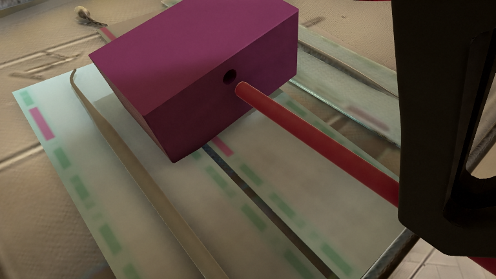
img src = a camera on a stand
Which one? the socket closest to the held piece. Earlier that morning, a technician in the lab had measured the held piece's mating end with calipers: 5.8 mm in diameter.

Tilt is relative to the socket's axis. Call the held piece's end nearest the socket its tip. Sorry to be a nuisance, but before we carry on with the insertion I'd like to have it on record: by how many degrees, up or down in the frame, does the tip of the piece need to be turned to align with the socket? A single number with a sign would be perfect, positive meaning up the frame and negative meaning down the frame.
+4°

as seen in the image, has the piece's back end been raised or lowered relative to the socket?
it's been raised.

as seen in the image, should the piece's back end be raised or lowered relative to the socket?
it should be lowered.

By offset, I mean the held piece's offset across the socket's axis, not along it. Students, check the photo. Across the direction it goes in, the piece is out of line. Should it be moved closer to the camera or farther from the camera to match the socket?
Farther

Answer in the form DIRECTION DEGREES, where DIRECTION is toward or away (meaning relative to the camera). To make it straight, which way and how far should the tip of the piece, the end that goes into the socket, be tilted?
away 7

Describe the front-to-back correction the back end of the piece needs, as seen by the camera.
Leaning toward the camera
